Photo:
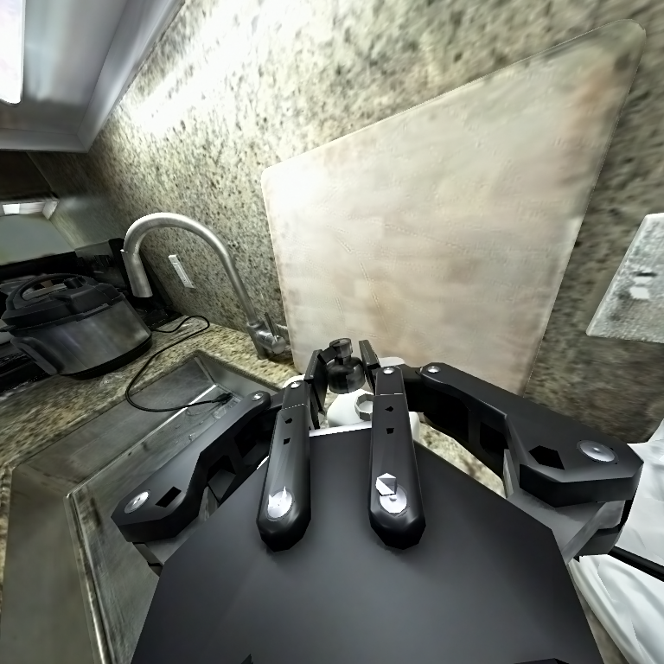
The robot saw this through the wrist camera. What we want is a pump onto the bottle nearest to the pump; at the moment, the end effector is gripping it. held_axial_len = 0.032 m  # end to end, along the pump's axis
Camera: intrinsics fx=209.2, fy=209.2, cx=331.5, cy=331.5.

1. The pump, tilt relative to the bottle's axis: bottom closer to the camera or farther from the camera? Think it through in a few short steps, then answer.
If it were straight, the pump would be seen about 44° from end-on
It's seen about 60° from end-on
Its tail end leans 60 - 44 = 16° farther from the camera, so its bottom points closer to the camera
So: closer
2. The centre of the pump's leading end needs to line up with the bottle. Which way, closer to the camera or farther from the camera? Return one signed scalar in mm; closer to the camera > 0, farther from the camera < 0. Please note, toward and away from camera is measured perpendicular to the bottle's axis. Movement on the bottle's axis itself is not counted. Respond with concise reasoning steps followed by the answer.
Bottom at [347, 383], bottle at [367, 402]
Gap along the axis ≈ 24.9 mm
Pushed straight on, it lands at [351, 407]
Its miss has a component of 3.6 px closer to the camera
Scale that way ≈ 1.12 px/mm
Offset = 3.6 / 1.12 = 3.2 mm
So: -3.2
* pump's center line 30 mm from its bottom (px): [339, 342]
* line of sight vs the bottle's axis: 39°
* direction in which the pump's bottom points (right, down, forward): [0.17, 0.95, 0.27]
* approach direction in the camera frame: [0.17, 0.84, 0.52]
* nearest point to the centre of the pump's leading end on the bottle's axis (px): [364, 378]
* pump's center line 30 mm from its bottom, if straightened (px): [340, 348]
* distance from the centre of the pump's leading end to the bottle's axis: 12.4 mm
